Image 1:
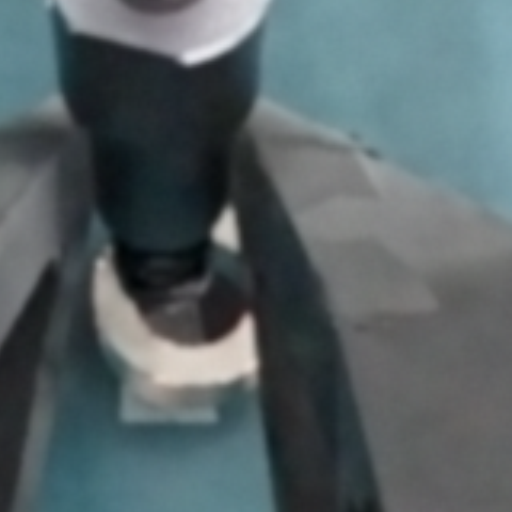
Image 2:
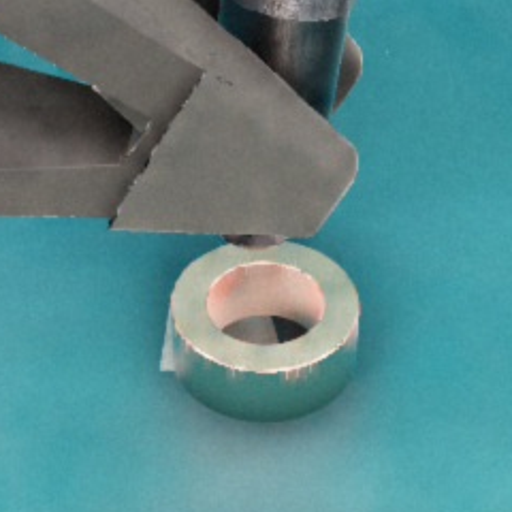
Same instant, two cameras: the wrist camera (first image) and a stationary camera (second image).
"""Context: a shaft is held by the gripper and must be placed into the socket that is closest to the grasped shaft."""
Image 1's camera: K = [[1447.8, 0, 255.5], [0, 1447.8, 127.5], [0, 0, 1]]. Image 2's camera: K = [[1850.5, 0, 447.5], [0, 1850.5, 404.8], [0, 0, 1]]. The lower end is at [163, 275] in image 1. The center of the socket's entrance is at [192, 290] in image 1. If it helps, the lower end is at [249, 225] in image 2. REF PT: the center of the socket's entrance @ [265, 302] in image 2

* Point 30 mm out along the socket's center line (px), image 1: [195, 186]
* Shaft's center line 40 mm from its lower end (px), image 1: [161, 76]
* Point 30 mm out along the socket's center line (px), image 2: [266, 125]
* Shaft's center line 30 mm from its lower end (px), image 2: [277, 39]
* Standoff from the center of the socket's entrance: 10.4 mm
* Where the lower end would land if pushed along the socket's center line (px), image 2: [249, 282]
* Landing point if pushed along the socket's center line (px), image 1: [164, 307]
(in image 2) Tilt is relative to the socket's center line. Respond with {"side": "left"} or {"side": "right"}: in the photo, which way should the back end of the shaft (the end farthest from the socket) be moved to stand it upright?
{"side": "left"}
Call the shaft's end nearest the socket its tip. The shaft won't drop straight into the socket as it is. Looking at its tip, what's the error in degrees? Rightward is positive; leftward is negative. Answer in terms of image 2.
-6.2°
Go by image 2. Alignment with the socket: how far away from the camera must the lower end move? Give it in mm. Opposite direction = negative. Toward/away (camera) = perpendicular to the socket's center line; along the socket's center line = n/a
-3.7
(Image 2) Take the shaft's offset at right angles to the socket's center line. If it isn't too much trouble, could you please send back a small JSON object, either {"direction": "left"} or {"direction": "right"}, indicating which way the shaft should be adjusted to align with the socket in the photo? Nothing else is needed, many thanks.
{"direction": "right"}
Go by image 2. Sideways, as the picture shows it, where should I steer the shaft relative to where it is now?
Further right
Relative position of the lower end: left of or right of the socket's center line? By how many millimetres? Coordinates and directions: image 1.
Left, 3.6 mm
